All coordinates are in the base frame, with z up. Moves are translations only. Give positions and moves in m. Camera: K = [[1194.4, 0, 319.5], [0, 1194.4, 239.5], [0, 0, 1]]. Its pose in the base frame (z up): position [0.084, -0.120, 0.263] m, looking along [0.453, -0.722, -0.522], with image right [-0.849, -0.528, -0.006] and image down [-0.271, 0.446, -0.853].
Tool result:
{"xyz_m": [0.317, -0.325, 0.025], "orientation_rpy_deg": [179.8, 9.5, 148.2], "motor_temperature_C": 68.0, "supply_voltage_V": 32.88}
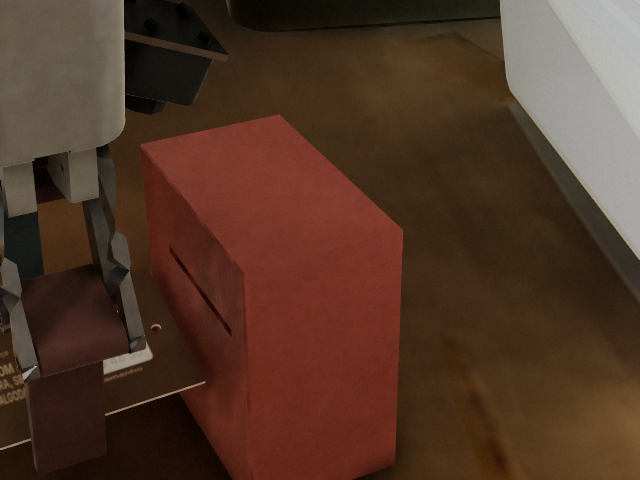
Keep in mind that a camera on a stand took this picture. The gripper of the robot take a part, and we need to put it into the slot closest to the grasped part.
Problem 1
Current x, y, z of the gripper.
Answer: [0.317, -0.325, 0.025]
